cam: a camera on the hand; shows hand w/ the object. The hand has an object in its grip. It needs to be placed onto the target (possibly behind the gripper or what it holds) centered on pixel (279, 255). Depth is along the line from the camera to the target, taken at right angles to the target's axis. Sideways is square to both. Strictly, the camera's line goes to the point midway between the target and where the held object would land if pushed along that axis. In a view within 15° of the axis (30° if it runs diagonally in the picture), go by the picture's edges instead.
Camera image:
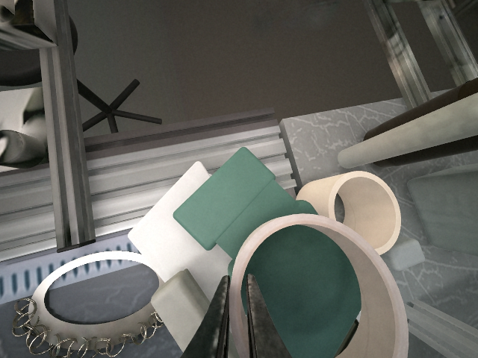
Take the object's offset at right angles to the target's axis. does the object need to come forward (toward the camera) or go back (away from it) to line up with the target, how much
forward, 16.3 mm
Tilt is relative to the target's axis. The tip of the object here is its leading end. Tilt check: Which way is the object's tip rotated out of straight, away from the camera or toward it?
The tip is rotated 11.3° away from the camera.
